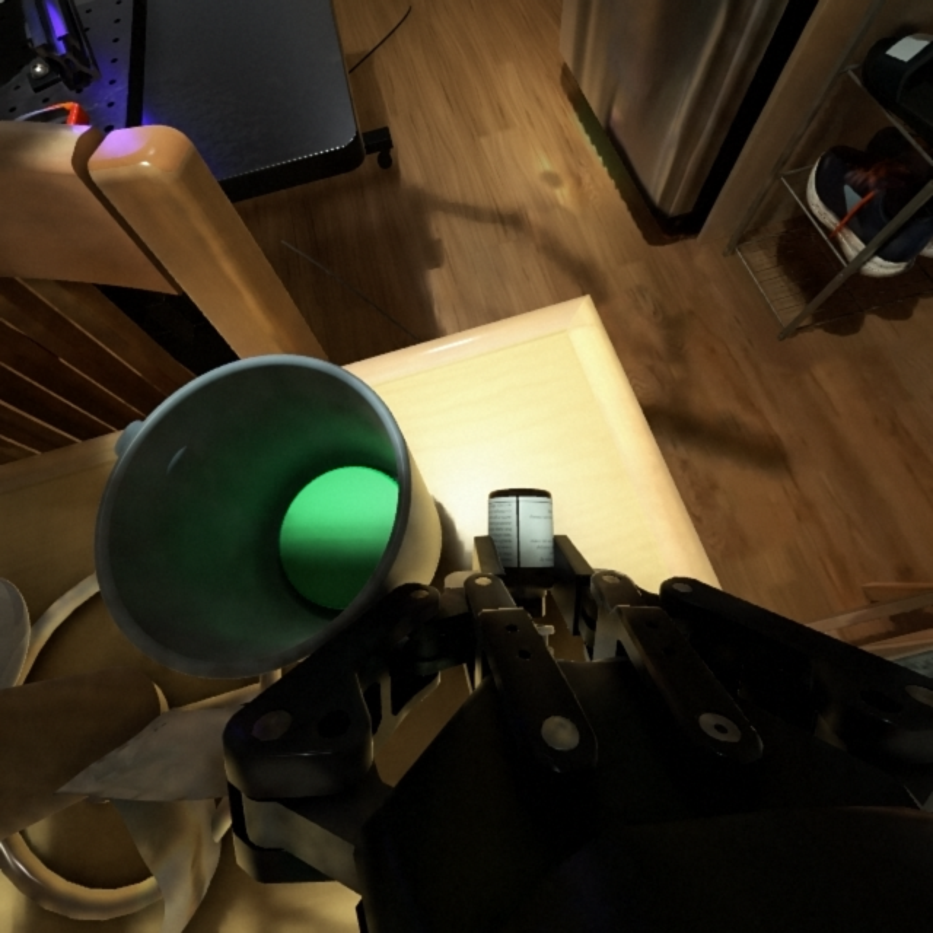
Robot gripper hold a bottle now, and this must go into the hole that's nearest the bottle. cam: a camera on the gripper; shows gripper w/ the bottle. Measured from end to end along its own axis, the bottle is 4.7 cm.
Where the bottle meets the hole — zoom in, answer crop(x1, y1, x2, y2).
crop(430, 430, 650, 650)
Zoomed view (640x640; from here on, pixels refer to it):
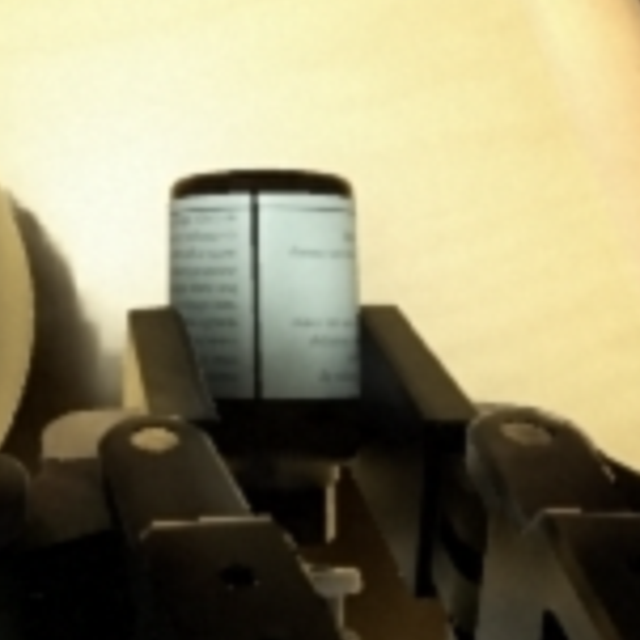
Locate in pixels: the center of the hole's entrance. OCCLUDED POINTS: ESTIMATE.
[267, 569]
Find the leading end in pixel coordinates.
[266, 535]
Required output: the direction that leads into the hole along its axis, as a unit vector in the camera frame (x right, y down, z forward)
[-0.01, 0.95, -0.31]
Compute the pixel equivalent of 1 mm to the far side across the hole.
0.4
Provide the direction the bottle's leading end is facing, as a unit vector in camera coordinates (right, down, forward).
[0.00, 0.98, -0.18]
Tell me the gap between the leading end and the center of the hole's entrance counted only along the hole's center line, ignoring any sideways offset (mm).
4
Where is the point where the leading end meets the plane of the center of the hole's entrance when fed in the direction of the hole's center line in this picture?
[267, 571]
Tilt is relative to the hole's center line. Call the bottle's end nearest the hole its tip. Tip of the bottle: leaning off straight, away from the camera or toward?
Away
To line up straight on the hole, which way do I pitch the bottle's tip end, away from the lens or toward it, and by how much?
Toward the lens, 8°
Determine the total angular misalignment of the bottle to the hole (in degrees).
8
